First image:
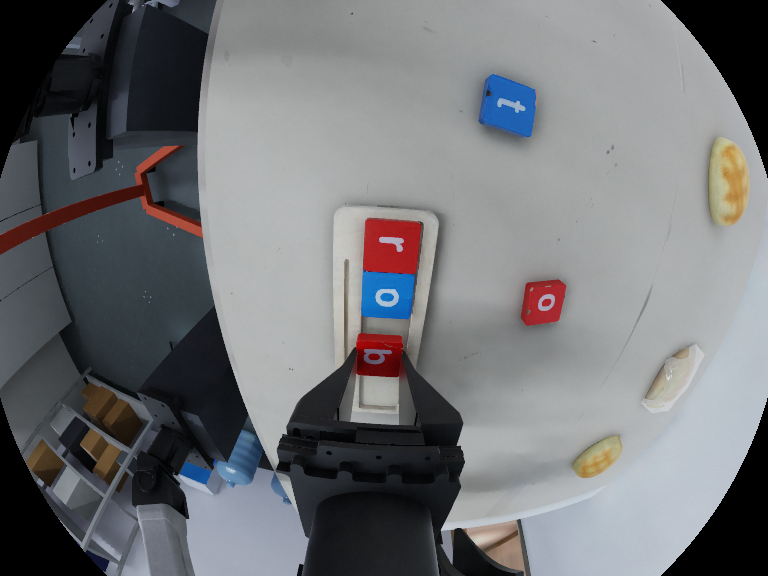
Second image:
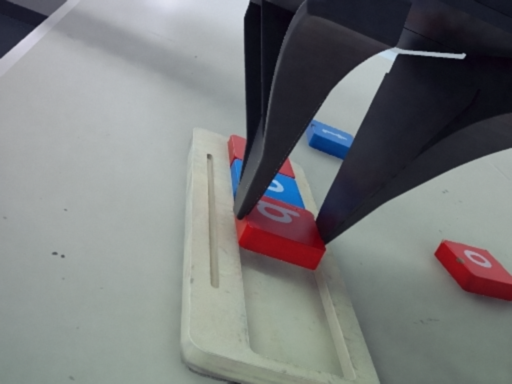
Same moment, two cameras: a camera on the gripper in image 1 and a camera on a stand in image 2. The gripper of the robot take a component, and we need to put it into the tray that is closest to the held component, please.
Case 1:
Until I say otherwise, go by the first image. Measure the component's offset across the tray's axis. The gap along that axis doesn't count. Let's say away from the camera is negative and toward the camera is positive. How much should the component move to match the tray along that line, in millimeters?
-17.0 mm

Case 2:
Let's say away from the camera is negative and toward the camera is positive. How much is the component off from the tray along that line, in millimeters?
+17.0 mm

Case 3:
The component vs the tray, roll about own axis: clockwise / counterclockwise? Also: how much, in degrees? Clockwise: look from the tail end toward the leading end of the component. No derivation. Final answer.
Counterclockwise, 1°
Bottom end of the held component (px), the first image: (379, 352)
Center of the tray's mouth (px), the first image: (381, 367)
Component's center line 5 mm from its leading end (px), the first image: (378, 356)
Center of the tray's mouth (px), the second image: (283, 268)
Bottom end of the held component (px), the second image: (273, 238)
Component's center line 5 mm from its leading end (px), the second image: (278, 227)
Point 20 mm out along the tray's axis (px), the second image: (306, 223)
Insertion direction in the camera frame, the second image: [-0.38, 0.84, 0.38]
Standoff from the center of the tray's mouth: 2.1 mm
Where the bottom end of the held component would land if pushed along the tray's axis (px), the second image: (270, 242)
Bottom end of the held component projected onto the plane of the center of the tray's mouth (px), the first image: (379, 350)
